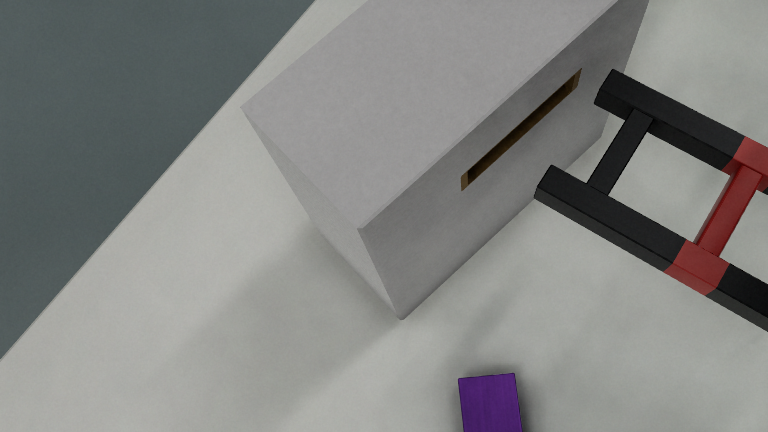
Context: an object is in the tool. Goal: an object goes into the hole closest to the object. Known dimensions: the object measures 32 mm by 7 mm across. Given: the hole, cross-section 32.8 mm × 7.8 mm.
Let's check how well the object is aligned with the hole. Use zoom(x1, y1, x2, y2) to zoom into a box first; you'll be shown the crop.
zoom(348, 0, 768, 420)
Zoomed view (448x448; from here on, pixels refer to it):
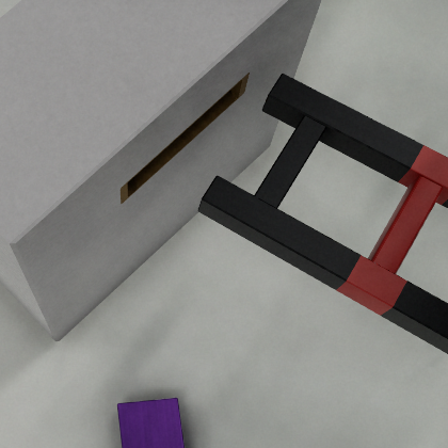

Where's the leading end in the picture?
[239, 141]

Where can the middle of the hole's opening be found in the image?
[184, 138]

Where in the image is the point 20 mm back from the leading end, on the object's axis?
[331, 191]

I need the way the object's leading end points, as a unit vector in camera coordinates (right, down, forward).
[-0.83, -0.51, 0.24]

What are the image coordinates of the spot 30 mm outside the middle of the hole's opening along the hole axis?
[296, 236]

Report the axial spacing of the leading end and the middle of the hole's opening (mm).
9.4

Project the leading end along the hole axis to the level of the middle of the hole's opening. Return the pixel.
[205, 112]

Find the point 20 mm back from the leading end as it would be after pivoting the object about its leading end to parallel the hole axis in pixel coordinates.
[318, 208]

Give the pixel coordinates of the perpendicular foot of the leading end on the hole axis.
[218, 168]

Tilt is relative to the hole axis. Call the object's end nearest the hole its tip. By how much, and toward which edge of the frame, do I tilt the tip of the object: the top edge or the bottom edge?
12.0° toward the top edge

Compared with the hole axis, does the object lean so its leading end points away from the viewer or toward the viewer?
Toward

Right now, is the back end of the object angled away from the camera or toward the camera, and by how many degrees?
Away from the camera, 8.1 degrees
